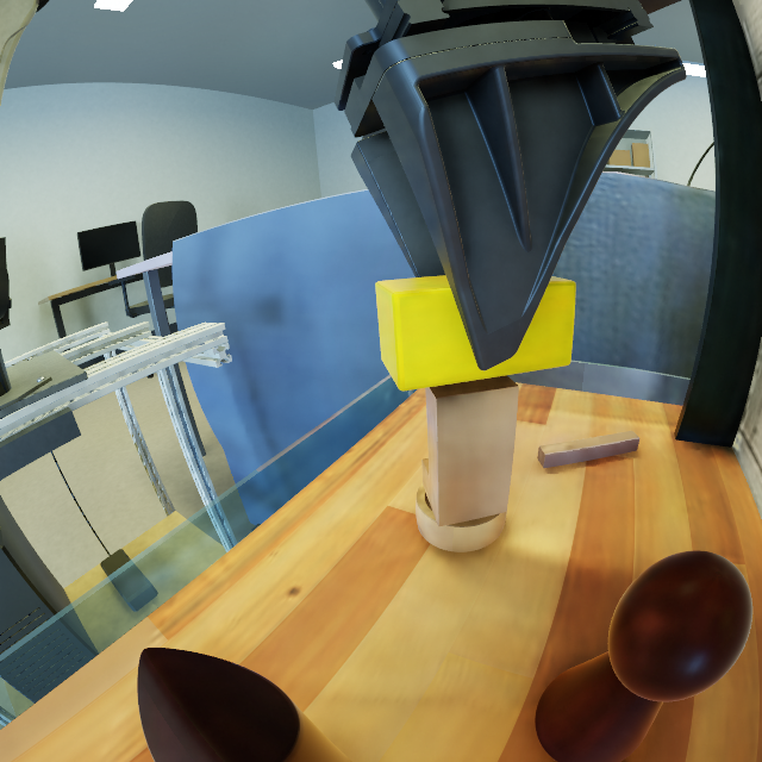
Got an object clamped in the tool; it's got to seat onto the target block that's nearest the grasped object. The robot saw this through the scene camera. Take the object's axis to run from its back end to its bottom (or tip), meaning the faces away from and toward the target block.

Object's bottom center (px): (476, 363)
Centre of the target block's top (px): (471, 382)
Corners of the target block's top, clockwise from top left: (424, 380), (501, 369), (520, 384), (436, 398)
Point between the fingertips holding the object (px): (476, 346)
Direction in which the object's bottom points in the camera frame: [0.08, 0.92, 0.38]
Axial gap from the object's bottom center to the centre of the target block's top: 7 mm
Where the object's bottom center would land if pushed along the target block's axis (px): (476, 383)

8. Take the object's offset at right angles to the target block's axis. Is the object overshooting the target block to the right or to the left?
right

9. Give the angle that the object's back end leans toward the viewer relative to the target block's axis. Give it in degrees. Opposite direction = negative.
-0.2

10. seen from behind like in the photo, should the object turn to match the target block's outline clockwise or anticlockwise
clockwise

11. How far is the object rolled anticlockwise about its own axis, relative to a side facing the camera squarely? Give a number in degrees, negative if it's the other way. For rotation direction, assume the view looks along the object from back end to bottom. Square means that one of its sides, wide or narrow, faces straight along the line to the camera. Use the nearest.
24.2
